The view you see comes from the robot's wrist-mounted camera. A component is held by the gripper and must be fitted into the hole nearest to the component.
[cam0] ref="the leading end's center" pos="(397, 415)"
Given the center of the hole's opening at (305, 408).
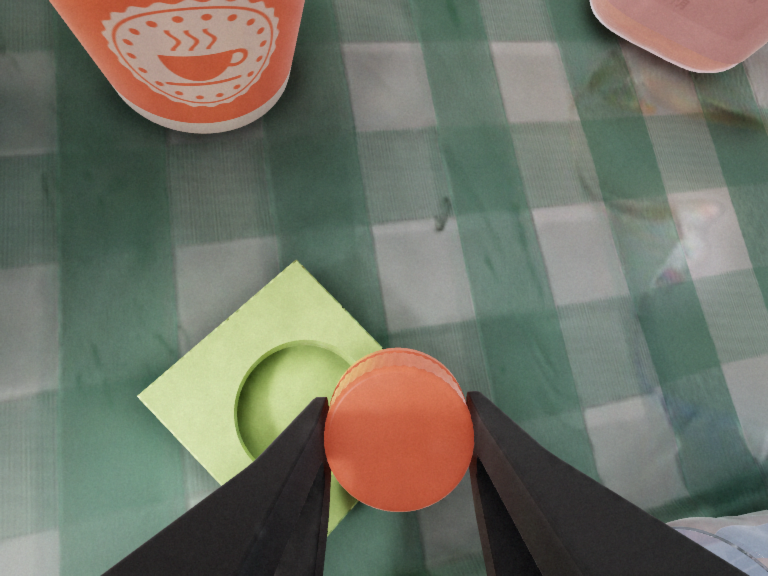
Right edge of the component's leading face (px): (465, 419)
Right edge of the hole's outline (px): (373, 408)
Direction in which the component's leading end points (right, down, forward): [0.01, -0.08, 1.00]
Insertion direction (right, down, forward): [-0.20, 0.25, 0.95]
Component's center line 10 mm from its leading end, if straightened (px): (408, 414)
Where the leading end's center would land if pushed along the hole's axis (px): (389, 415)
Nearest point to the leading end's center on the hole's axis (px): (307, 407)

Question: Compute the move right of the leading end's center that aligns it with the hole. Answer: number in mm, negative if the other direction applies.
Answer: -21.7

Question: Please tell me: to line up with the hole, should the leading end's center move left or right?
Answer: Left

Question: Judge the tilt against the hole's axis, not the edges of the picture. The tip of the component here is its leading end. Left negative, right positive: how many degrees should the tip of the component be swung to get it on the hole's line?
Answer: -12°

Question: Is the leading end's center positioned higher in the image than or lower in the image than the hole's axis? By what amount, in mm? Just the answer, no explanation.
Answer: 1.7 mm lower

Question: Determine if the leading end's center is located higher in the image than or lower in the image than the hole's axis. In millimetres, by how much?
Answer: 1.7 mm lower

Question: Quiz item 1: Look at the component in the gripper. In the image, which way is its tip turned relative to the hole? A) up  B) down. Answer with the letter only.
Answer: A

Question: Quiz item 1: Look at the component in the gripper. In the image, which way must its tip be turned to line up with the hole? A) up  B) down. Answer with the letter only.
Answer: B
